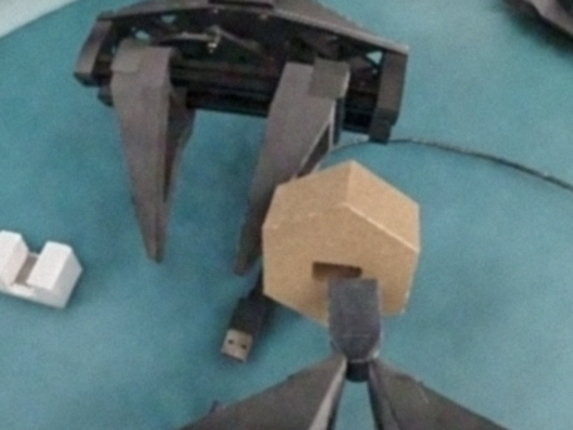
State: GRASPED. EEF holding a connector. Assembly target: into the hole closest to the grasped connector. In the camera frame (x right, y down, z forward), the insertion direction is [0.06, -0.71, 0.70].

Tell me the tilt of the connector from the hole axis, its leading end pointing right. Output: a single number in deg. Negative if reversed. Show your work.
Leading end at (352, 285)
30 mm back along its center line: (356, 365)
If it were straight, that would be at (344, 354)
The difference has a component of 14.5 px right
At about 3.24 px/mm, that's 14.5 / 3.24 = 4.5 mm
Its rear end leans asin(4.5 / 30) = 9° that way, so its leading end points left
=> -9

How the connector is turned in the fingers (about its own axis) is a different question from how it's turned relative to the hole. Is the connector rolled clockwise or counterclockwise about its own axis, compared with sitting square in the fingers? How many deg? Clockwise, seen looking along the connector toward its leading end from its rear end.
Clockwise, 3 degrees

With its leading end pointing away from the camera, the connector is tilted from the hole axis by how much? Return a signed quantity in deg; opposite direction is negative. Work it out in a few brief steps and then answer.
If it were straight, the connector would be seen about 45° from end-on
It's seen about 57° from end-on
Its rear end leans 57 - 45 = 12° away from the camera, so its leading end points toward the camera
=> -12

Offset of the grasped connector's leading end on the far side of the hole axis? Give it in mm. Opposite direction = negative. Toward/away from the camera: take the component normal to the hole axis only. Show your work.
Leading end at (352, 285), hole at (336, 274)
Gap along the axis ≈ 10.6 mm
Pushed straight in, it lands at (354, 264)
Its miss has a component of 12.0 px toward the camera
Scale that way ≈ 2.01 px/mm
Offset = 12.0 / 2.01 = 6.0 mm
=> -6.0
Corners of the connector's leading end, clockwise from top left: (327, 277), (378, 277), (375, 292), (326, 292)
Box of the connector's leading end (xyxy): [326, 277, 378, 292]
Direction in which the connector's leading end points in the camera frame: [-0.06, -0.85, 0.53]
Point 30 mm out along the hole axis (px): (327, 337)
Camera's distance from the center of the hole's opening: 18.7 cm
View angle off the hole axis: 44 degrees
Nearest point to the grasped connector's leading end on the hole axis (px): (333, 294)
